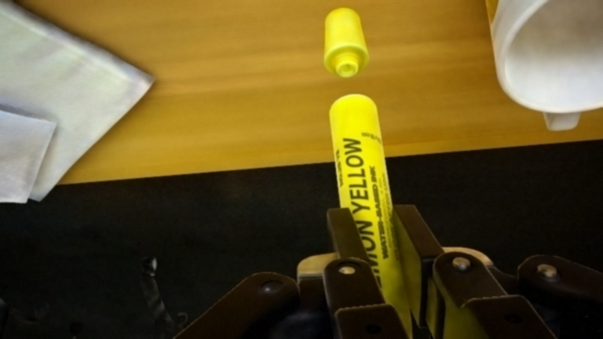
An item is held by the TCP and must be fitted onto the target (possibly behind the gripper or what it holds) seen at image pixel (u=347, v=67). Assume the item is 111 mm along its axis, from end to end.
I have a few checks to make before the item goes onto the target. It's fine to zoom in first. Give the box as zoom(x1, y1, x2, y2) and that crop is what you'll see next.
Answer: zoom(280, 10, 440, 170)
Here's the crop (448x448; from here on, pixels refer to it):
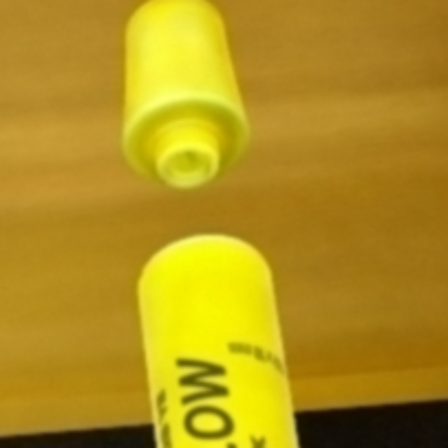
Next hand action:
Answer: Move the item 1.6 mm to the near side. Then slide it straight on.
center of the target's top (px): [187, 159]
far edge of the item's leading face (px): [207, 319]
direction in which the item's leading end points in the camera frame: [-0.05, -0.81, 0.58]
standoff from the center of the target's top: 21.5 mm
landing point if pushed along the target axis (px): [191, 167]
